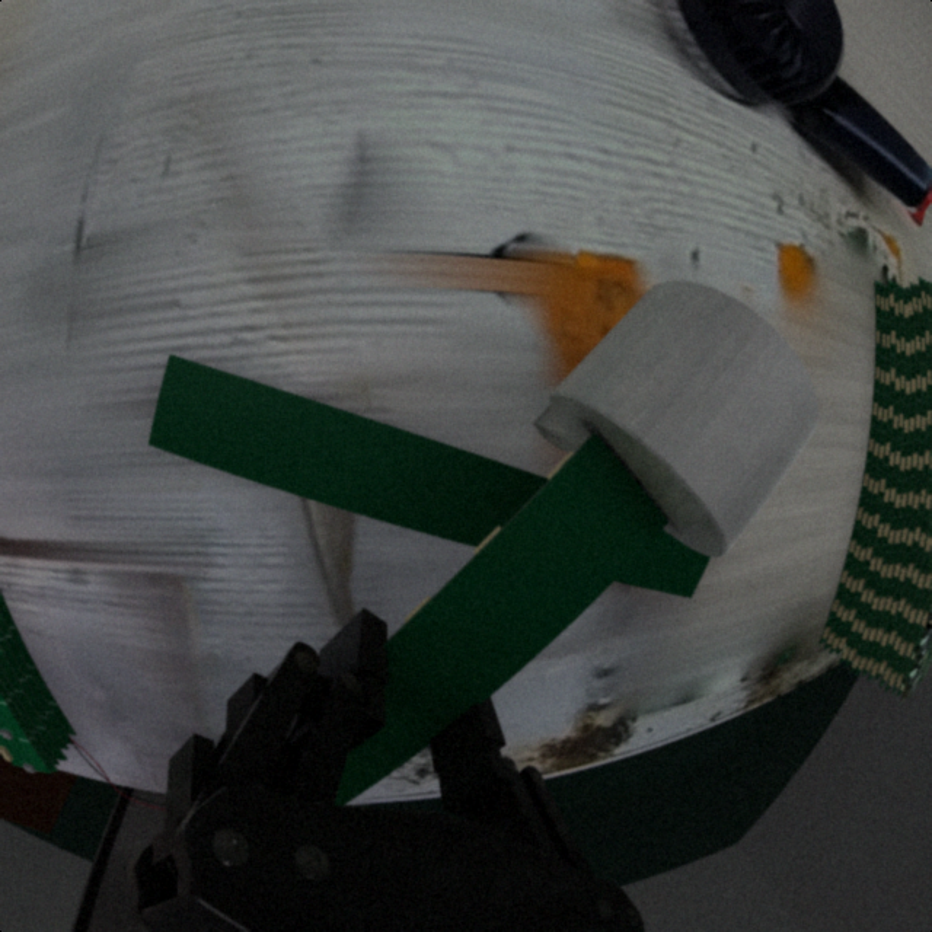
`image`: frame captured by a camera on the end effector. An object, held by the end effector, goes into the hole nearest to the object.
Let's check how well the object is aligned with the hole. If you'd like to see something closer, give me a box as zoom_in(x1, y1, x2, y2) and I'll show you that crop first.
zoom_in(230, 290, 710, 770)
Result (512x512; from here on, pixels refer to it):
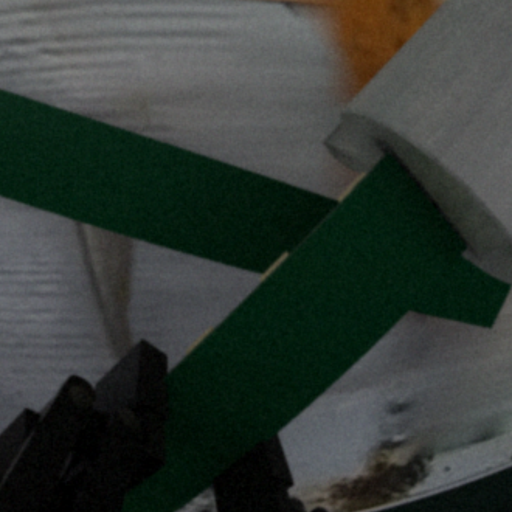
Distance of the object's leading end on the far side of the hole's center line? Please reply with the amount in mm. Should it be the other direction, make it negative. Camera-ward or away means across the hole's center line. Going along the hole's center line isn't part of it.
-2.3
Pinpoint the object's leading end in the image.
(429, 201)
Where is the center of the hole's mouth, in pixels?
(429, 201)
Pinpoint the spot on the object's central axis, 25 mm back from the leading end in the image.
(346, 288)
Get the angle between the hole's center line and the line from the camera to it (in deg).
78
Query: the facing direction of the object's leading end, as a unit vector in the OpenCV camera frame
[0.69, -0.72, -0.04]
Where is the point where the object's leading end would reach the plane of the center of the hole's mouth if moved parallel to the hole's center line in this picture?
(430, 199)
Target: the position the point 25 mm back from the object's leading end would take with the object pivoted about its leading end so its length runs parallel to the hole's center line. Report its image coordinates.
(347, 289)
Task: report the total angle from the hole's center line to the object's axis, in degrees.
1
